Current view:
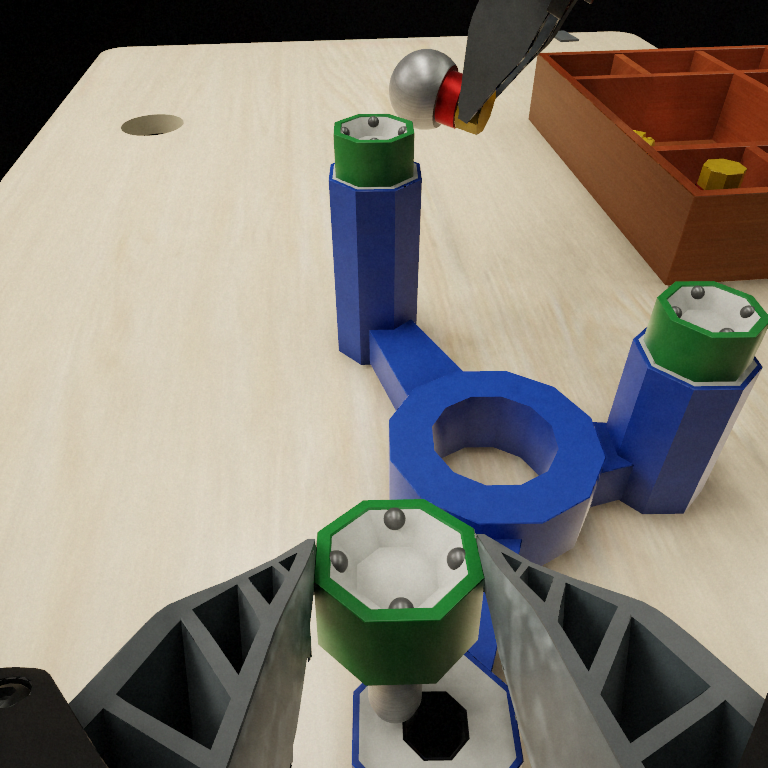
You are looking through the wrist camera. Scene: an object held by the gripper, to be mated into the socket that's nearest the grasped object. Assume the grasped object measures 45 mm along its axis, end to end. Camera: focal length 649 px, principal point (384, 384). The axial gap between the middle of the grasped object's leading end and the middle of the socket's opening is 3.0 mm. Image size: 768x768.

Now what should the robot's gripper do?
Swing the object's top 10.2° closer to the camera, pivoting on its lower end. Move the object 9 mm right and 2 mm closer to the camera. Then push it straight in.
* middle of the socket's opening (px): (435, 724)
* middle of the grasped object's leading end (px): (394, 702)
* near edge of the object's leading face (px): (392, 725)
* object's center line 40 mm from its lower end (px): (397, 572)
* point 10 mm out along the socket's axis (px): (437, 705)
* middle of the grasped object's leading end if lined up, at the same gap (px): (435, 719)
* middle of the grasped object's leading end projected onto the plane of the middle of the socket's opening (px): (394, 708)
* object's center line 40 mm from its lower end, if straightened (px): (396, 605)
